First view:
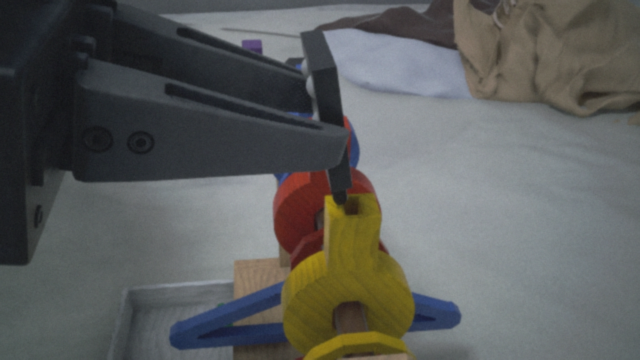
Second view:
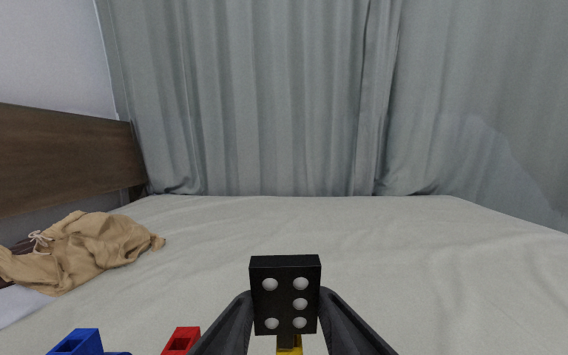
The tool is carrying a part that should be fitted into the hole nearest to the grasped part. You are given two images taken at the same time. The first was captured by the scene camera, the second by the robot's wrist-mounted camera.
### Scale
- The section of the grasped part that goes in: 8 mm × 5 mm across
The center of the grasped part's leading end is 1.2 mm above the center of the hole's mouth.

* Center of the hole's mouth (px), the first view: (352, 205)
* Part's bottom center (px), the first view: (339, 200)
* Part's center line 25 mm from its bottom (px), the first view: (330, 139)
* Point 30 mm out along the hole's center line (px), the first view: (356, 130)
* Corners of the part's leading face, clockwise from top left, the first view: (332, 195), (343, 193), (347, 204), (335, 207)
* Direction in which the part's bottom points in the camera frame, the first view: [0.14, 0.81, 0.58]
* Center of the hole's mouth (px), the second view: (289, 339)
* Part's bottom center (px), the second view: (285, 346)
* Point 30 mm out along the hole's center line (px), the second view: (288, 292)
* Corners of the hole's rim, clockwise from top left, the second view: (280, 333), (297, 332), (298, 346), (279, 346)
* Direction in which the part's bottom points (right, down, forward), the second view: [0.01, 0.95, 0.32]
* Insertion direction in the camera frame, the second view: [0.02, 0.99, 0.17]
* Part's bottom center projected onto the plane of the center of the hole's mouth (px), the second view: (285, 348)
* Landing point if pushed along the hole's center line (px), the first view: (339, 202)
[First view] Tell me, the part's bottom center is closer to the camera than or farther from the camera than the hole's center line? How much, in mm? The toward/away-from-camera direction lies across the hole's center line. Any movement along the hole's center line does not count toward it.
1.1 mm farther
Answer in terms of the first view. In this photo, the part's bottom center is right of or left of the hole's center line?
Left
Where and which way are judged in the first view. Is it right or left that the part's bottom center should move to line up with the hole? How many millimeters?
4.5 mm right
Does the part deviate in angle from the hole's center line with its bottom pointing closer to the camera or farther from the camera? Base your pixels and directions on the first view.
Farther
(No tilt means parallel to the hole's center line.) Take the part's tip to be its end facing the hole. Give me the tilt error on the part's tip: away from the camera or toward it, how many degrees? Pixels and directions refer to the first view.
Away from the camera, 2°
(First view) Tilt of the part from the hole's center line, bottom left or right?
Right
